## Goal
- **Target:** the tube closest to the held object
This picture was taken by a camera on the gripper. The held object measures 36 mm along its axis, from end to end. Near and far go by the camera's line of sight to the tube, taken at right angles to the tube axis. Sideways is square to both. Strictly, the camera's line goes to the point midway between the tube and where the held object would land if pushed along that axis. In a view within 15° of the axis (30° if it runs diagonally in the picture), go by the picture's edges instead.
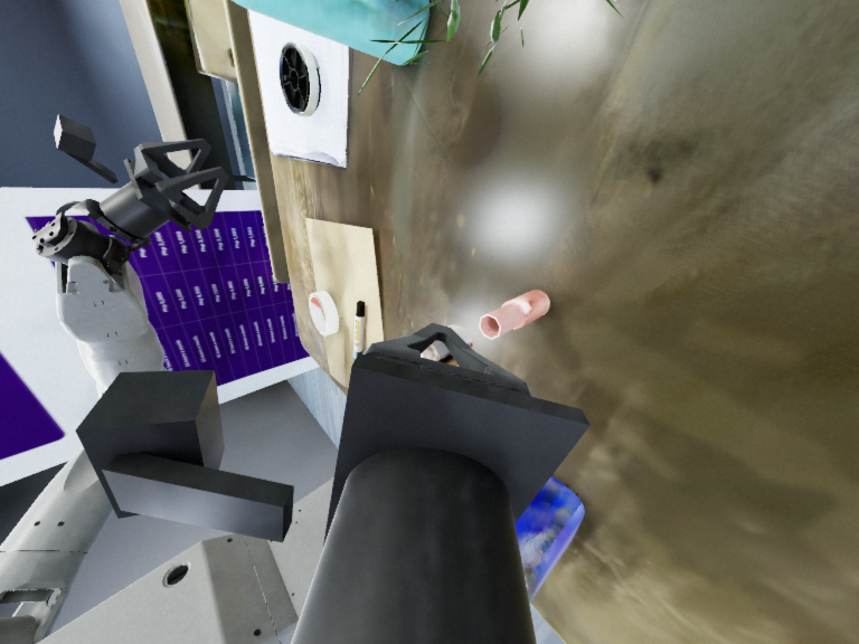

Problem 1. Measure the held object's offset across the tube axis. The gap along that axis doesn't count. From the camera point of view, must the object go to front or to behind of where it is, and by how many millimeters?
To front, 1.9 mm
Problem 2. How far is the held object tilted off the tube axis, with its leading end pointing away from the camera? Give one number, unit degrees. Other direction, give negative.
7
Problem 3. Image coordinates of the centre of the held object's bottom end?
(457, 342)
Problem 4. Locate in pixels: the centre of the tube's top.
(489, 326)
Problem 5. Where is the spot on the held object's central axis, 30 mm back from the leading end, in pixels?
(429, 356)
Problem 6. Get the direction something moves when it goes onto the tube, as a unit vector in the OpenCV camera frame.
[0.72, -0.28, 0.63]
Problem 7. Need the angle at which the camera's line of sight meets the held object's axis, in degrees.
40°
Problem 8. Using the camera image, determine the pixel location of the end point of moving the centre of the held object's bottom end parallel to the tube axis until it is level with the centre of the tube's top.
(487, 327)
